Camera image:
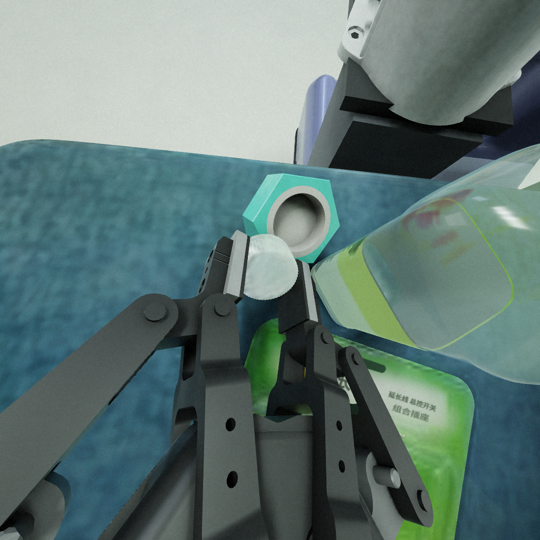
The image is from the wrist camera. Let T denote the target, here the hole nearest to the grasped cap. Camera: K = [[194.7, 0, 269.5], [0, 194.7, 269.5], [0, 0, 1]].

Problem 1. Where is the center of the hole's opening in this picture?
(300, 224)
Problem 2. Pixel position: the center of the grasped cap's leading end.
(263, 259)
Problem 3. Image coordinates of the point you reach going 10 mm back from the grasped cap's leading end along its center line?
(265, 269)
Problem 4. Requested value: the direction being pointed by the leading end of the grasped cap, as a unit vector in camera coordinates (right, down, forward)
[-0.17, -0.58, 0.80]
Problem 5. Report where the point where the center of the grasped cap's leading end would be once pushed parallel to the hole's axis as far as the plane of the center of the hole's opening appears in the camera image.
(260, 256)
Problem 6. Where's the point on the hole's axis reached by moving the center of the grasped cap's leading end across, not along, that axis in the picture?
(304, 225)
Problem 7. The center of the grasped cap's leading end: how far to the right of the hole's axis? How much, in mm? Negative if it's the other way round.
-25
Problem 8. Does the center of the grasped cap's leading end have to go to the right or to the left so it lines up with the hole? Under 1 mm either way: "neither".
Right
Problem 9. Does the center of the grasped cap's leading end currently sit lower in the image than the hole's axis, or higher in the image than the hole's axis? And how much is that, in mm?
17 mm lower
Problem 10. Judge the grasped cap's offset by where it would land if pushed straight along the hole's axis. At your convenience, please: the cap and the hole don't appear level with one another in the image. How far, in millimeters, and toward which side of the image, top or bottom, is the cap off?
Toward the bottom, 17 mm
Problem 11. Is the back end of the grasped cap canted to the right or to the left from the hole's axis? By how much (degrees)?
9 degrees left
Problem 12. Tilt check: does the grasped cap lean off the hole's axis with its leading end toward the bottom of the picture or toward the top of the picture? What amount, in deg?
11 degrees up
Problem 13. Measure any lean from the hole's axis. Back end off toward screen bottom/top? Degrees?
Toward screen bottom, 11°
